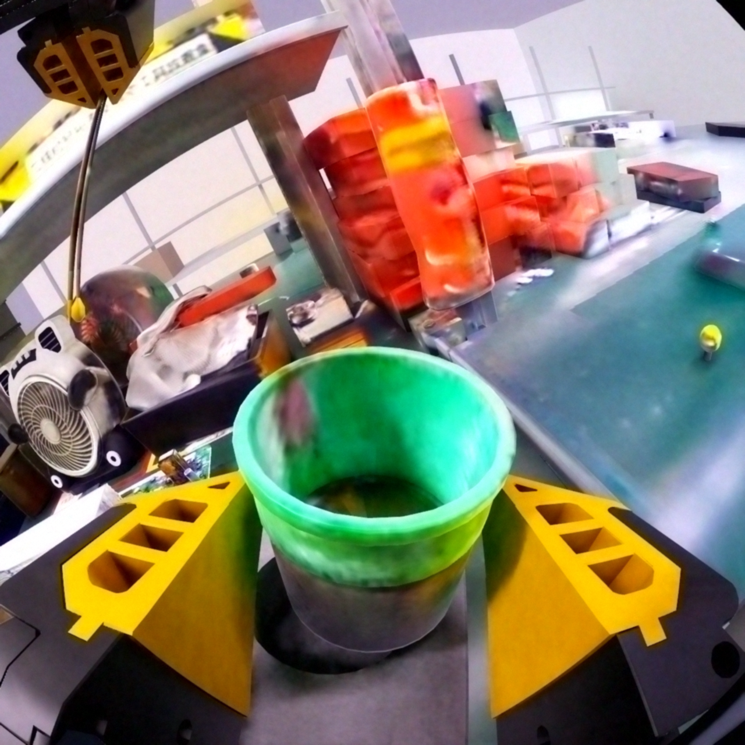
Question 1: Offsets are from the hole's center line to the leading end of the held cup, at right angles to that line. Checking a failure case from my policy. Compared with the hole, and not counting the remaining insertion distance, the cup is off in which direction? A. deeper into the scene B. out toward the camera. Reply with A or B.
A
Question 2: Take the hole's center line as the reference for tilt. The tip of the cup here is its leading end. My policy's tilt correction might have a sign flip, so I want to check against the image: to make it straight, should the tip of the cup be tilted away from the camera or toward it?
The tip should be tilted toward the camera.
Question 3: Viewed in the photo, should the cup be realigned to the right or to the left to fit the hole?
Left
